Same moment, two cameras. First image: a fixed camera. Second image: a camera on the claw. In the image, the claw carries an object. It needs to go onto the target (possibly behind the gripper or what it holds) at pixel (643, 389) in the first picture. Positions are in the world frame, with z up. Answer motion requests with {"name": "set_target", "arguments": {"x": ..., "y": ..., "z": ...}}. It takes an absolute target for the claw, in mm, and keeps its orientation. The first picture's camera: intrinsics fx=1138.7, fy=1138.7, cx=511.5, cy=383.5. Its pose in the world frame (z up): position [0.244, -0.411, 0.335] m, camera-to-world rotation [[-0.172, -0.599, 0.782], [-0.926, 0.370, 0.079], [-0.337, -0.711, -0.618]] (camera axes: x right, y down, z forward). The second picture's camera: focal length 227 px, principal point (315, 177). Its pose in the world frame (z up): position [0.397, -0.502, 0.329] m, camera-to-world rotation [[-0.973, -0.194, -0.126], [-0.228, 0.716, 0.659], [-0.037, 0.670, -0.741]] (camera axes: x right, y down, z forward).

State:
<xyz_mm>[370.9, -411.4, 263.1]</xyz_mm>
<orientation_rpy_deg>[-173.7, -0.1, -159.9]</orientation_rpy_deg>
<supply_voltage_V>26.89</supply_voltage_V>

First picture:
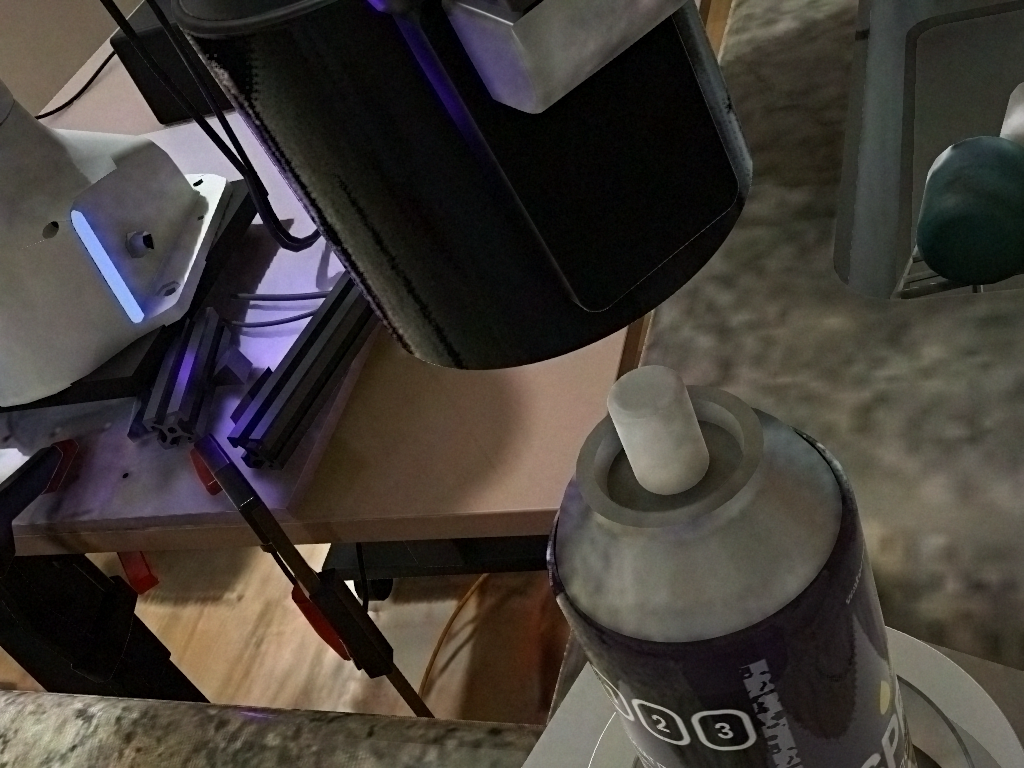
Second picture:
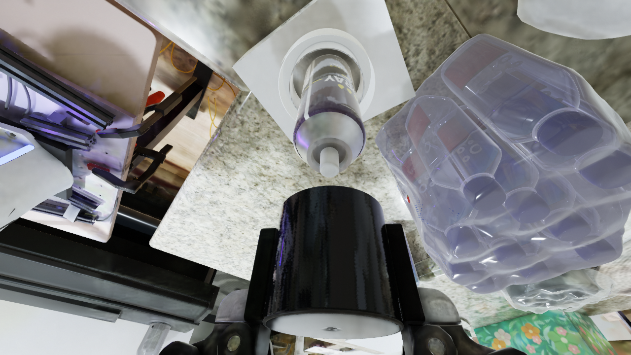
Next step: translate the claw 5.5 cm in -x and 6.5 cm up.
{"name": "set_target", "arguments": {"x": 315.9, "y": -411.4, "z": 328.1}}
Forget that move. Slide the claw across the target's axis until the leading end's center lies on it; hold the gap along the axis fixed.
{"name": "set_target", "arguments": {"x": 372.1, "y": -414.4, "z": 263.1}}
